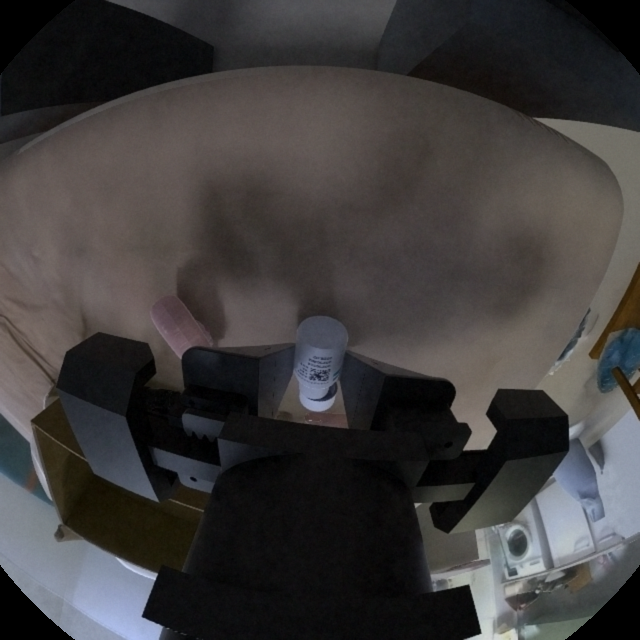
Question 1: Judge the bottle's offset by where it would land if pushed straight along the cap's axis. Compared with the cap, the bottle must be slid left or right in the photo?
Right

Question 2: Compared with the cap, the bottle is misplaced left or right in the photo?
Left

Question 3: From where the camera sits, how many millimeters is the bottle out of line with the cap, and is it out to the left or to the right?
3 mm, to the left

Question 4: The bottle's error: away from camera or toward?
Toward the camera.

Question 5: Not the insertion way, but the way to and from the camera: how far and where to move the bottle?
2 mm farther from the camera

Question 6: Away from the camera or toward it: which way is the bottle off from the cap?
toward
